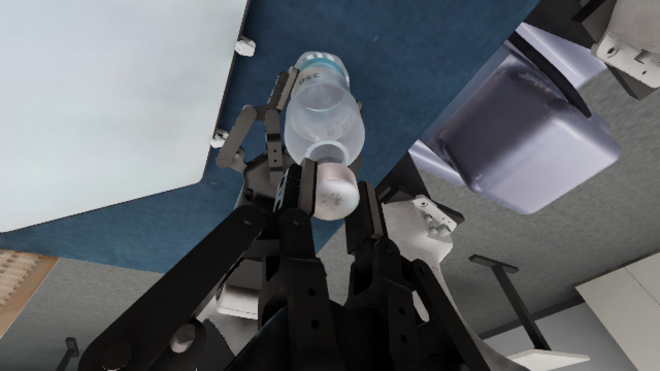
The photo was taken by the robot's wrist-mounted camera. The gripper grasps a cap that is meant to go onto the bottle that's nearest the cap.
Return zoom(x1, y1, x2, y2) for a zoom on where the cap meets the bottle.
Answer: zoom(260, 90, 420, 250)
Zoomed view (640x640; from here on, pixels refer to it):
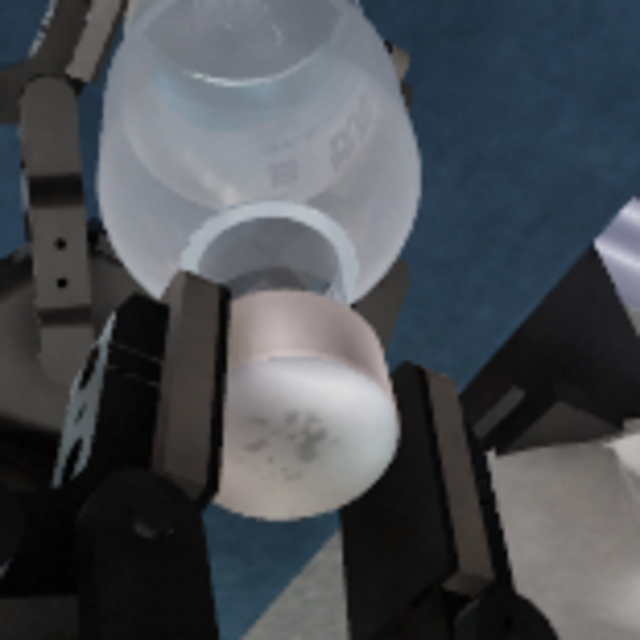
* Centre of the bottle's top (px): [268, 276]
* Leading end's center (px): [280, 375]
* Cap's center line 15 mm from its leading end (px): [288, 445]
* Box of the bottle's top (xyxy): [178, 202, 357, 343]
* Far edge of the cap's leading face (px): [287, 451]
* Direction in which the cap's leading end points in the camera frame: [-0.07, -0.63, 0.78]
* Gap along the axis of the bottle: 34 mm
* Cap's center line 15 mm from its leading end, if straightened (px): [288, 452]
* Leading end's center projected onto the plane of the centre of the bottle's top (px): [265, 234]
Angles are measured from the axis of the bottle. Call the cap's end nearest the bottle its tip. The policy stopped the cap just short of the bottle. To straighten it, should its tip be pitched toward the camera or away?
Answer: Its tip should be pitched toward the camera.
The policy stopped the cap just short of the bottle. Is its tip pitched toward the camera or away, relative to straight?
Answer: Its tip is pitched away from the camera.
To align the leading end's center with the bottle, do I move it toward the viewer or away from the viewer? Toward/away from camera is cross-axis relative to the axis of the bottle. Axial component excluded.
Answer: Away
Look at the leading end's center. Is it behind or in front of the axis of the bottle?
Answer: In front
